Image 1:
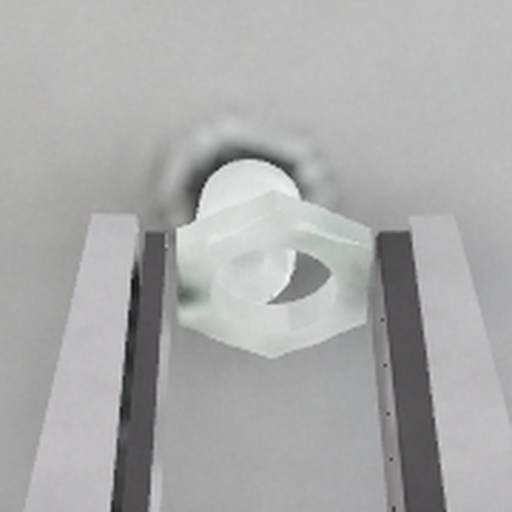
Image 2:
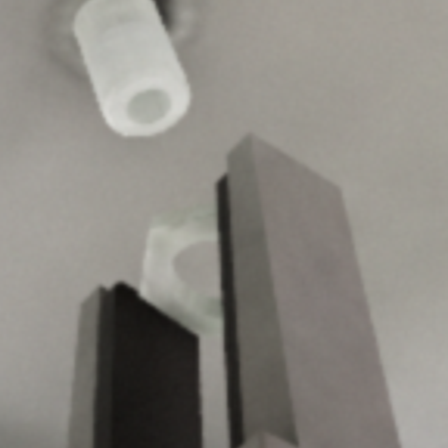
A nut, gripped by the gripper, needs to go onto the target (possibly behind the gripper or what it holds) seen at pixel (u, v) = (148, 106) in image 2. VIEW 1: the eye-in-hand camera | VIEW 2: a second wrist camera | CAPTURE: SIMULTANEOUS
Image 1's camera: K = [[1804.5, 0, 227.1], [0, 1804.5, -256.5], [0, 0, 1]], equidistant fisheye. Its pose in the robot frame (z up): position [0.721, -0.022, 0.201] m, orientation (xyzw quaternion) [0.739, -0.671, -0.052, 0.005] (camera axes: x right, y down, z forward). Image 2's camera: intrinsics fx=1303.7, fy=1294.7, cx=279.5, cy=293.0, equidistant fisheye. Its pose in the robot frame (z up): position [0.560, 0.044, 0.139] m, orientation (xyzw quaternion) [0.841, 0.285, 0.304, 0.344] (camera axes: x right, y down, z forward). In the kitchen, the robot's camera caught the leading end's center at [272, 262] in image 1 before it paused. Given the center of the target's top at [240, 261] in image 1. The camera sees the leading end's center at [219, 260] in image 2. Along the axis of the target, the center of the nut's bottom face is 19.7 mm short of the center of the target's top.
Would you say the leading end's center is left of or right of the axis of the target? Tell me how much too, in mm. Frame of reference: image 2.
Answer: Right, 1.2 mm
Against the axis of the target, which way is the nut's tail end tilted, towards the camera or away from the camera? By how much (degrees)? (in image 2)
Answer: Towards, 18°
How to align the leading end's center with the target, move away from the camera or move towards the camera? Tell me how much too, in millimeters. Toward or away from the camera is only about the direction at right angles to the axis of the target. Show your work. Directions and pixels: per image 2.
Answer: Image 2: leading end at [219, 260], target at [148, 106]
Image 1: leading end at [272, 262], target at [240, 261]
Let g be the gap along the axis, d the offset away from image 2's camera, and s the offset to the right in image 2
s ≈ 1.2 mm
In image 2 it looks 19.9 mm out along the axis: 0.7 g + 0.71 d = 19.9
In image 1 it looks -0.4 mm out along the axis: 0.36 g - 0.82 d - 0.44 s = -0.4
Solving: g = 19.8 mm, d = 8.5 mm
Answer: Towards, 8.5 mm
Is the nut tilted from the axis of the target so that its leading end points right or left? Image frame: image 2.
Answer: Right
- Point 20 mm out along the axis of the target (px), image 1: [226, 337]
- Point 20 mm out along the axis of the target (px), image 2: [193, 224]
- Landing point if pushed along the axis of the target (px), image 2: [175, 147]
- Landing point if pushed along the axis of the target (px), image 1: [281, 194]
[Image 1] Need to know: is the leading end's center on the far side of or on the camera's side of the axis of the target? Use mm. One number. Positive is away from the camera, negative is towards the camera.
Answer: -7.9
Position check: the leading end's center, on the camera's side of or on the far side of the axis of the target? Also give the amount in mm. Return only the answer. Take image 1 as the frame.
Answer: Camera's side, 7.9 mm
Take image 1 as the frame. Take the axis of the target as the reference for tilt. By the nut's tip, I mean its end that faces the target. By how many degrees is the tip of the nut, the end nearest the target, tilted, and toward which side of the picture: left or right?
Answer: 7° to the left
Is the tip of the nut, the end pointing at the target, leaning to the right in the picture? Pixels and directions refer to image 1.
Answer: No
